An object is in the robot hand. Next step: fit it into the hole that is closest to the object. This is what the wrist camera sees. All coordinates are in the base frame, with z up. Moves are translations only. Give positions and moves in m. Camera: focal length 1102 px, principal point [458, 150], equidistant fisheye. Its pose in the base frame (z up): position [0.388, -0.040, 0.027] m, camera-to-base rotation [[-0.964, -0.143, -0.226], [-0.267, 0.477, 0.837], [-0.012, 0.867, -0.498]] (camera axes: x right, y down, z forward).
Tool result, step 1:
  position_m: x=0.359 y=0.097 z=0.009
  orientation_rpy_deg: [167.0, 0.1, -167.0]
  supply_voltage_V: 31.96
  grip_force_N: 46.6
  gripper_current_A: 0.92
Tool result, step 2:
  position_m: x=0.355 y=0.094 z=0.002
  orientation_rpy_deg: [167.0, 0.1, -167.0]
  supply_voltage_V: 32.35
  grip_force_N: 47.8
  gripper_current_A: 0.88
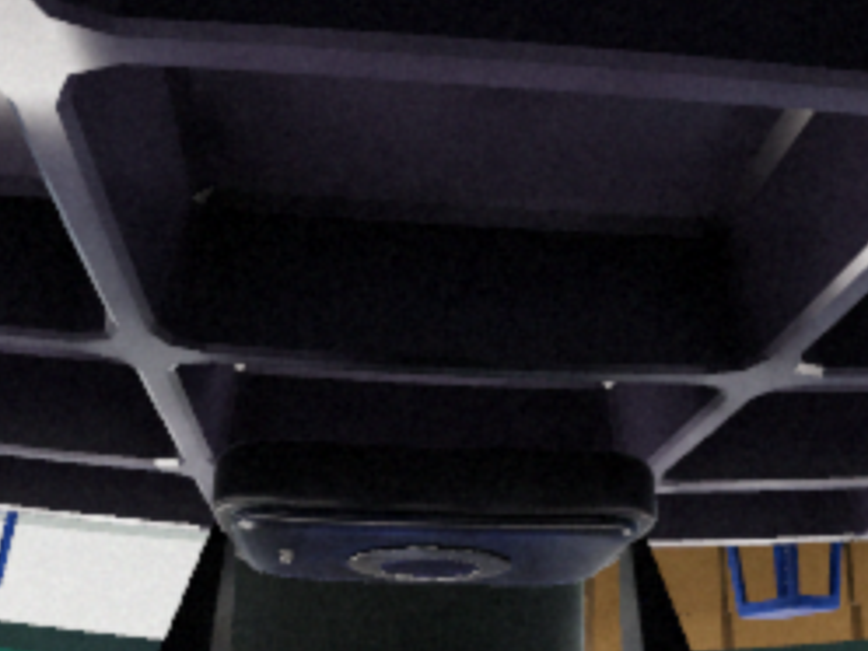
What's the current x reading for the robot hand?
0.355
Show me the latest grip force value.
47.8 N
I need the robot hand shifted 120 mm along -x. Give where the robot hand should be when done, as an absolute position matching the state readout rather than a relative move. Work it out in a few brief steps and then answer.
Now at x=0.355 y=0.094 z=0.002
Move by x=-0.120 y=0.000 z=0.000
x: 0.355 - 0.120 = 0.235
y: 0.094 + 0.000 = 0.094
z: 0.002 + 0.000 = 0.002
Answer: x=0.235 y=0.094 z=0.002
